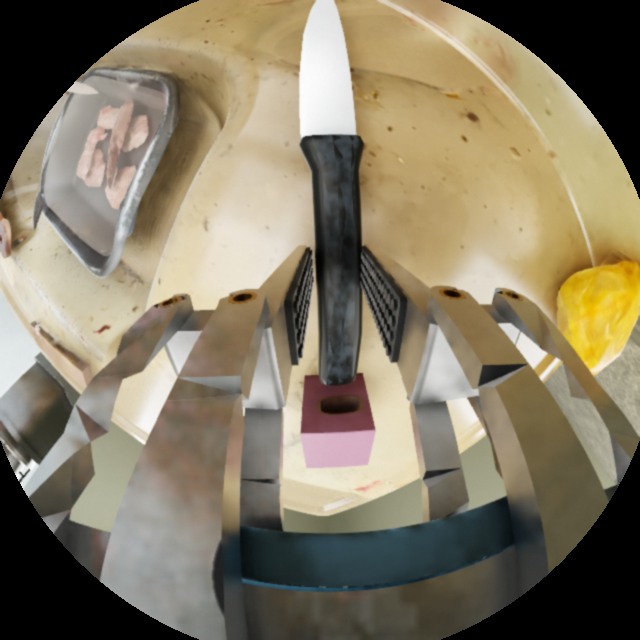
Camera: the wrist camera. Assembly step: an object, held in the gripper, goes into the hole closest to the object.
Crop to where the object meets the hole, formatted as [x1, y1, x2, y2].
[180, 230, 450, 500]
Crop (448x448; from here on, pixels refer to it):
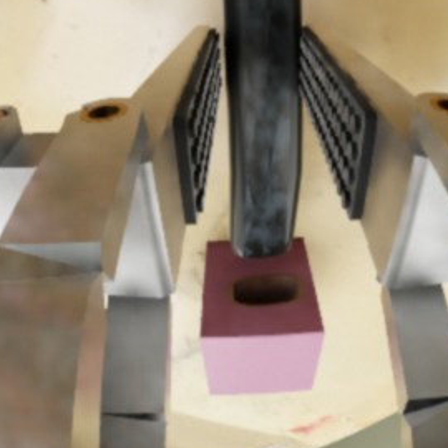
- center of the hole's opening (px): [265, 289]
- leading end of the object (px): [260, 251]
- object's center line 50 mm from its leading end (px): [261, 144]
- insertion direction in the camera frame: [0.04, 0.89, 0.45]
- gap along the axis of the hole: 10.3 mm
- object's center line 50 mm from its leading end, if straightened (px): [260, 142]
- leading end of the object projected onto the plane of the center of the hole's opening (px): [260, 269]
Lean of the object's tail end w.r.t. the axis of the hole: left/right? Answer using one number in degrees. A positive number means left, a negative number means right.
0
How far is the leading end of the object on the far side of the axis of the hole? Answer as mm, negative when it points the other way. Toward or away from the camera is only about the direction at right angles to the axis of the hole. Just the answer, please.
+12.0
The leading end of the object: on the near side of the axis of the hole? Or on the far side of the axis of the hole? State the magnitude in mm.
far side, 12.0 mm
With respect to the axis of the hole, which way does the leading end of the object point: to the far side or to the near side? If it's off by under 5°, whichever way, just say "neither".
neither
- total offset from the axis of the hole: 12.2 mm
